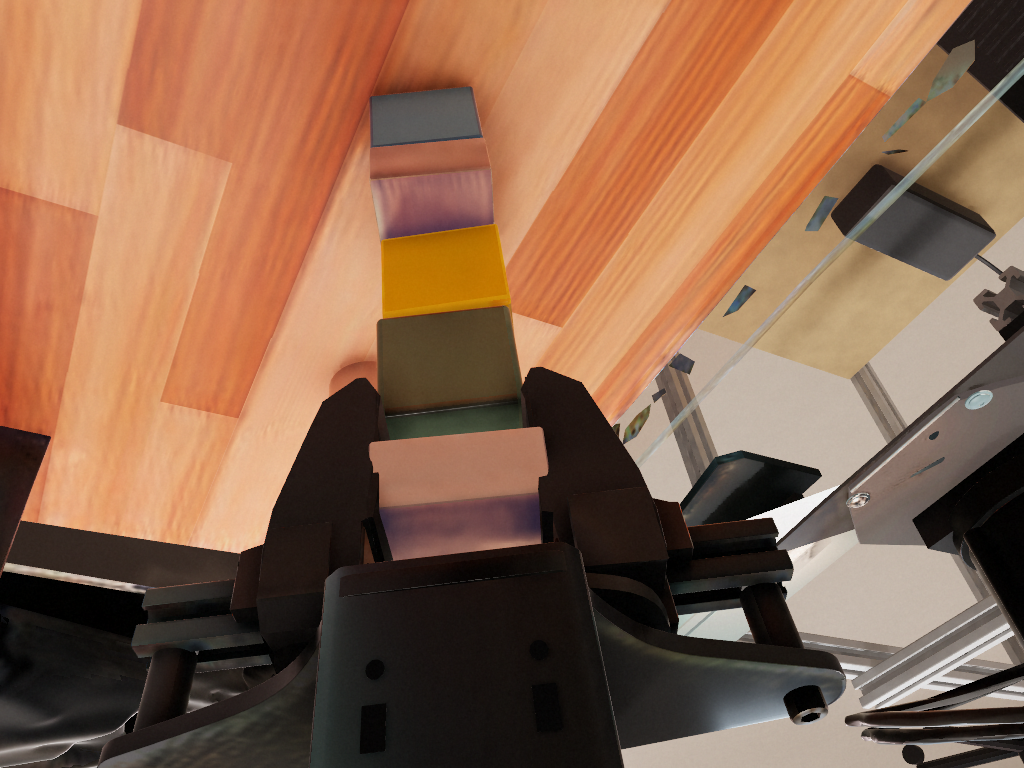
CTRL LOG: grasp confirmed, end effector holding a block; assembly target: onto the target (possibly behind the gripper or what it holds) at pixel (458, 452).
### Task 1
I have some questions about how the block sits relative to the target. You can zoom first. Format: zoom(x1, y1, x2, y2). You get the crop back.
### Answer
zoom(170, 220, 610, 660)
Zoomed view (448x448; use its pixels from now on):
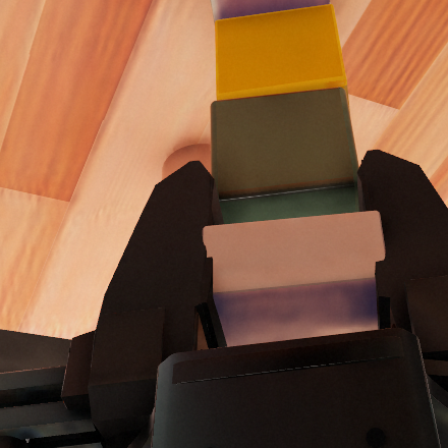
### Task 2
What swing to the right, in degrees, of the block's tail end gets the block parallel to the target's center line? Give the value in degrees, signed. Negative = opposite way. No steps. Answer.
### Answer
1
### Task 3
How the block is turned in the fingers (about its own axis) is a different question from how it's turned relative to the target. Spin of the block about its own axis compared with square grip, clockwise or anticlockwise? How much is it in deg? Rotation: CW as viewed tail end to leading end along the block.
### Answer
1° clockwise
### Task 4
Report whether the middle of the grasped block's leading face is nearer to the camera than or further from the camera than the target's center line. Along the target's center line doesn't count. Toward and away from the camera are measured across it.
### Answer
Nearer
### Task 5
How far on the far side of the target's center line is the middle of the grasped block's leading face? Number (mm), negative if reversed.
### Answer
-14
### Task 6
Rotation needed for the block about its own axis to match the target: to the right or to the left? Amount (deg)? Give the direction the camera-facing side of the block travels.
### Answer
1° left
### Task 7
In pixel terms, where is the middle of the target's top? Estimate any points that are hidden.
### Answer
x=293, y=236
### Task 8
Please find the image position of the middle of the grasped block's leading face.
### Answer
x=296, y=268
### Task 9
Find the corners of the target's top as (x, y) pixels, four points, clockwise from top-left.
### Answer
x=210, y=198, x=363, y=181, x=365, y=270, x=230, y=286
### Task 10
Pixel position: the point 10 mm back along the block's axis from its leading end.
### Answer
x=300, y=314
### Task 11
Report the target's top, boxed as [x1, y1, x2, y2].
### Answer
[210, 181, 365, 286]
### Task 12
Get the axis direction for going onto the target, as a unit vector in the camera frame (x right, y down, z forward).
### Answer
[-0.13, -0.72, 0.68]
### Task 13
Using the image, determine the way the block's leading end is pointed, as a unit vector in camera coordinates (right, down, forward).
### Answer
[-0.10, -0.71, 0.69]
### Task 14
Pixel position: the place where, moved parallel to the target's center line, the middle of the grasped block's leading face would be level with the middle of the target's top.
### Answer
x=288, y=191
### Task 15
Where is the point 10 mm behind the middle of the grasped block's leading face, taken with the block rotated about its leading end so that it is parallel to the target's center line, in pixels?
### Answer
x=301, y=314
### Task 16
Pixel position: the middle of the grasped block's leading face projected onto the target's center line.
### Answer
x=301, y=312
